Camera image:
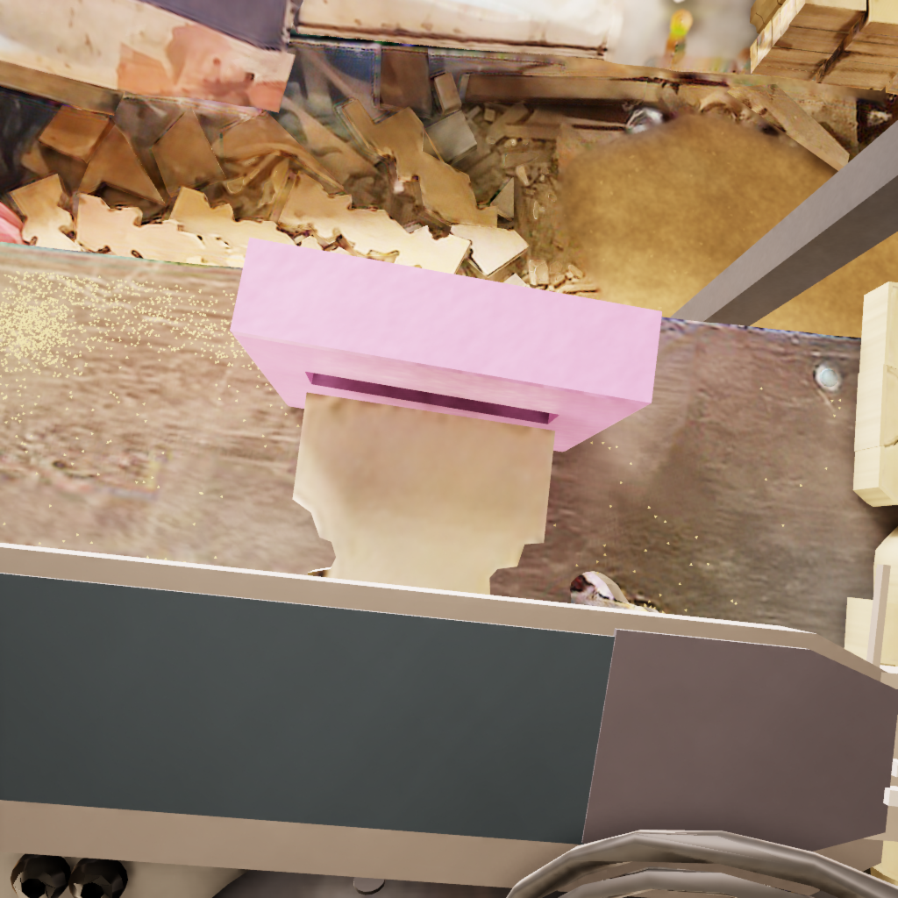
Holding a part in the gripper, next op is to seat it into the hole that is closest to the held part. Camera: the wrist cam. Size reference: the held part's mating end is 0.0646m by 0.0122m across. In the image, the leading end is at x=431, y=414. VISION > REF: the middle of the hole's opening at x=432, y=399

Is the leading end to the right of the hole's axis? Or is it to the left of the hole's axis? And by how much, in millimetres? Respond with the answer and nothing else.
Right, 0.4 mm
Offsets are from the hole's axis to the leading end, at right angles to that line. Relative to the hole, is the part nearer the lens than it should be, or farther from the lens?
Nearer
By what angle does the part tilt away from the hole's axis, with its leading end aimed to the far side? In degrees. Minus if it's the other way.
1
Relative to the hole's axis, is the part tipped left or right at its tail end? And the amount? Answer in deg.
Right, 1 deg
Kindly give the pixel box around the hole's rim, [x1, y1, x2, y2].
[304, 371, 559, 424]
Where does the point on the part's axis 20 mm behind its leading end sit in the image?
x=420, y=489
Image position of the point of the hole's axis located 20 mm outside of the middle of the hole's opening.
x=420, y=471
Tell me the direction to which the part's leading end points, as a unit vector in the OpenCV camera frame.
[0.14, -0.98, 0.16]
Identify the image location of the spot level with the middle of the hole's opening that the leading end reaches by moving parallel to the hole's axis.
x=434, y=396
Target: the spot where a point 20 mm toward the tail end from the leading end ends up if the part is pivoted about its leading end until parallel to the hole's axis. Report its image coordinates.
x=418, y=489
